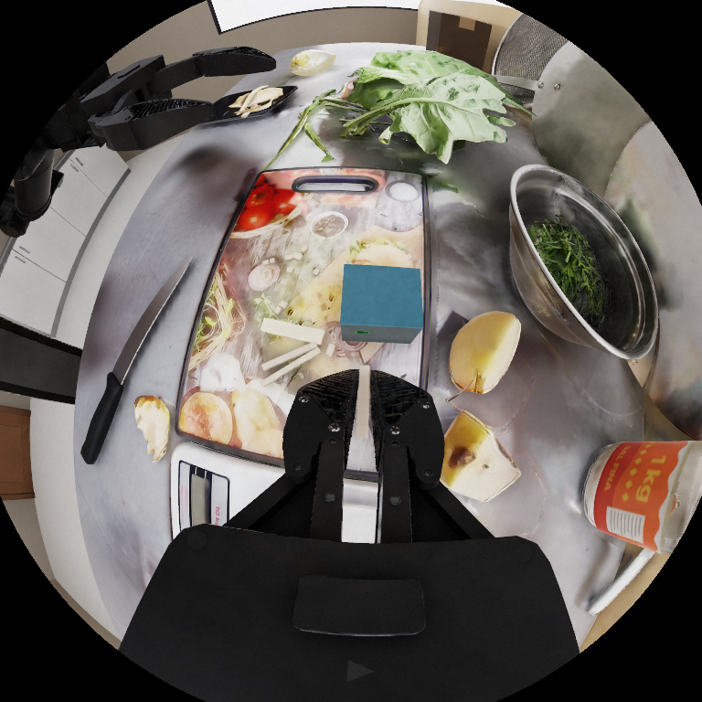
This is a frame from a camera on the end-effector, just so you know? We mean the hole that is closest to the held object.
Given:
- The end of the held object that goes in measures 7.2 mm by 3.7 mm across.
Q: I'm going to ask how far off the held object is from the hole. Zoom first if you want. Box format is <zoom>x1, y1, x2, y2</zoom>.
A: <zoom>330, 290, 440, 400</zoom>
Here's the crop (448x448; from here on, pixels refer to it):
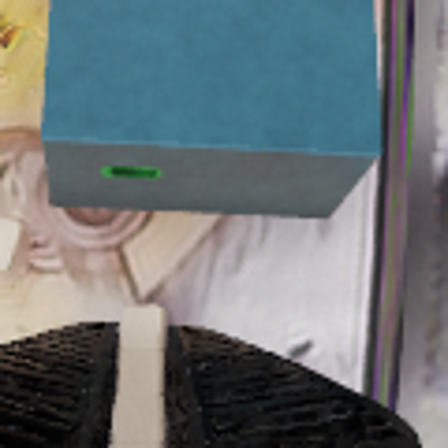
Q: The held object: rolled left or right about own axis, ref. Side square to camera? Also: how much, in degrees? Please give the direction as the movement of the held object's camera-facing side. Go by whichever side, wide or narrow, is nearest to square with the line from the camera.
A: Hard to tell from this view: somewhere between 46 degrees left and 8 degrees left. I'd look again from closer, or from another side.
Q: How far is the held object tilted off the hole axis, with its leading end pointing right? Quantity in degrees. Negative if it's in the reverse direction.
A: 0
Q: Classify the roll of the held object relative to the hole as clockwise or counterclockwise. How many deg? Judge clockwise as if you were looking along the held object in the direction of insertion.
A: Can't tell exactly from this view: probably between 1 degree clockwise and 37 degrees counterclockwise. A closer look or another angle would help.
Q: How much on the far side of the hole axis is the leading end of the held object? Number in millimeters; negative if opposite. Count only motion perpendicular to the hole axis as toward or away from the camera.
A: -0.4
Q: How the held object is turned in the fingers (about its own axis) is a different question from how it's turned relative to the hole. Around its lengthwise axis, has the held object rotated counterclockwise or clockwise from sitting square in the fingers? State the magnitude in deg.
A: Can't tell exactly from this view: somewhere between 12 degrees counterclockwise and 51 degrees counterclockwise. A closer look or another angle would help.
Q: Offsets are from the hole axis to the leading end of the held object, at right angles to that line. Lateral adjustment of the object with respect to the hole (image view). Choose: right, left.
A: Left
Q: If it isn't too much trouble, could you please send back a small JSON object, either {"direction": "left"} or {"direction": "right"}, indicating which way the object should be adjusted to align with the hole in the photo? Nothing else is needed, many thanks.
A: {"direction": "left"}
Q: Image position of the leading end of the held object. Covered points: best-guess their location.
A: [144, 307]
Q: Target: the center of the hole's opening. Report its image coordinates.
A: [131, 172]
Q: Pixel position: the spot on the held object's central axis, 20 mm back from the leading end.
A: [138, 432]
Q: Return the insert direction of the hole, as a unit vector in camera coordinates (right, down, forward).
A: [0.05, -0.97, 0.24]
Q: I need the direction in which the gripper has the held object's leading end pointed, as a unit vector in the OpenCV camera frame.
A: [0.06, -0.97, 0.25]
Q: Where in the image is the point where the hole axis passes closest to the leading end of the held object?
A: [126, 306]
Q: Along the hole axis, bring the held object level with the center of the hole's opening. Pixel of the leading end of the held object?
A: [149, 172]
